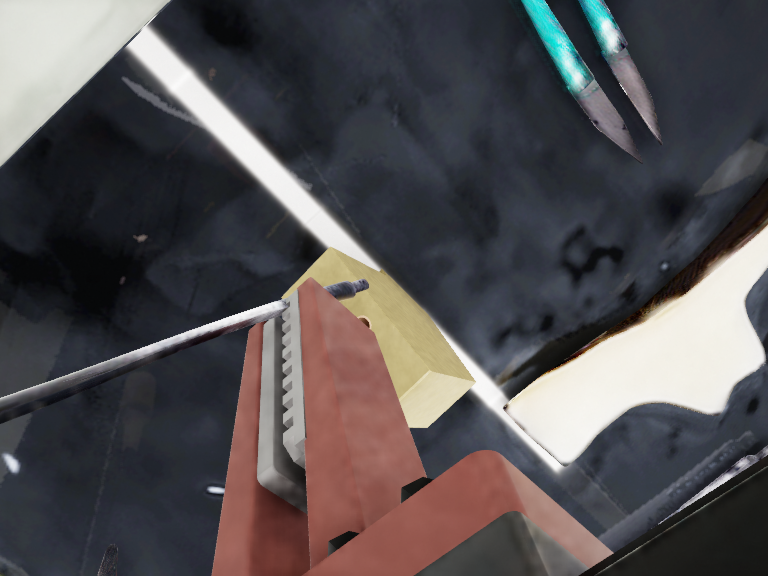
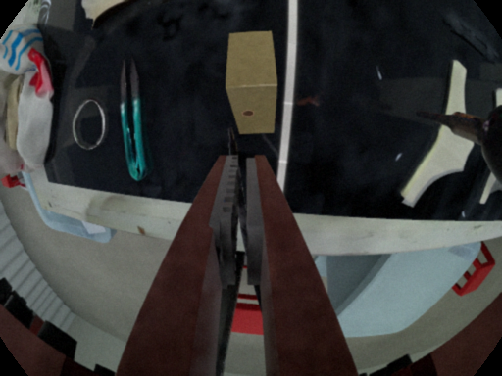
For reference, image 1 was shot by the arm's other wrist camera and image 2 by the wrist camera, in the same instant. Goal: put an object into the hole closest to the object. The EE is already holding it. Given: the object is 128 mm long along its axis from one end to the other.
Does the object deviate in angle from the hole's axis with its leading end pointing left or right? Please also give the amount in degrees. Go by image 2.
left, 9 deg
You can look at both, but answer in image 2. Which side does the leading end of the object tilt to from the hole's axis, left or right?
left
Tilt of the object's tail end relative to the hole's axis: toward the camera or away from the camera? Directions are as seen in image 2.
toward
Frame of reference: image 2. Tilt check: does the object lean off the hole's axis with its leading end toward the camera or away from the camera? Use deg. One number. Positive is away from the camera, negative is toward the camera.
19
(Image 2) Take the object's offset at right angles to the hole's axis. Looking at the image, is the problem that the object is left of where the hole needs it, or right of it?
It's left of it.
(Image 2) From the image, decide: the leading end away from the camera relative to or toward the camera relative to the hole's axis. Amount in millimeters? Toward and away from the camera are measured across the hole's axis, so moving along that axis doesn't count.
away, 6.5 mm
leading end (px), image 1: (365, 283)
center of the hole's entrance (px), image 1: (360, 327)
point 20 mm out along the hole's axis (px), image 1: (319, 314)
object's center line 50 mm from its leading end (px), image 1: (251, 322)
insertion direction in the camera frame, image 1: [0.44, 0.21, 0.87]
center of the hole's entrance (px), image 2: (248, 113)
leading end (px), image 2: (230, 128)
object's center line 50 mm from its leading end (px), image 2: (247, 225)
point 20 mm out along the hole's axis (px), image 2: (248, 151)
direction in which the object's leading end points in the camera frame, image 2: [-0.18, -0.87, 0.46]
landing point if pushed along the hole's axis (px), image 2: (230, 119)
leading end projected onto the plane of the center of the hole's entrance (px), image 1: (374, 288)
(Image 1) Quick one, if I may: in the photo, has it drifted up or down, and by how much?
Up, 10.8 mm
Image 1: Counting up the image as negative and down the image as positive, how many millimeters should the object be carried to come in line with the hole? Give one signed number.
+10.8 mm
